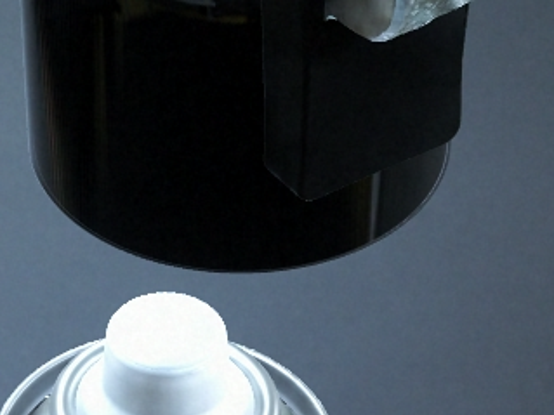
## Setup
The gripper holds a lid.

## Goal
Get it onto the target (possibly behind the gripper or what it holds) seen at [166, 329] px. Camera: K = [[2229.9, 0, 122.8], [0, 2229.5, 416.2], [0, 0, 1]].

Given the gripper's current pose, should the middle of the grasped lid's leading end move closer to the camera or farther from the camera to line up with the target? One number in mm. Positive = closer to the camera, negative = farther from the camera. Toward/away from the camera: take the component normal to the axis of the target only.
-0.8

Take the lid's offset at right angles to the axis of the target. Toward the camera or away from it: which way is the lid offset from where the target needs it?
Toward

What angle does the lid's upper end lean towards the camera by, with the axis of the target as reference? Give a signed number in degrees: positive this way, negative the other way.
+1

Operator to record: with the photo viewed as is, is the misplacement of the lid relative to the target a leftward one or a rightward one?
Rightward

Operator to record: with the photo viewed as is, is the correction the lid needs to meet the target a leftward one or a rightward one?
Leftward

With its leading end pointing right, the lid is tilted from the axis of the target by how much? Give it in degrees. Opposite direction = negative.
+1
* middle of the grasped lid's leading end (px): (238, 132)
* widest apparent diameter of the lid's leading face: 422 px
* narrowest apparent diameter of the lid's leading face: 266 px
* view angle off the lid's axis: 51°
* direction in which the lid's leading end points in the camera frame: [0.02, 0.70, 0.72]
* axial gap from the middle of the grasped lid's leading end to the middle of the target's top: 34.4 mm
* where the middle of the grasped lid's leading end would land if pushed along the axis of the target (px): (228, 335)
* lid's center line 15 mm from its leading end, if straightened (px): (243, 33)
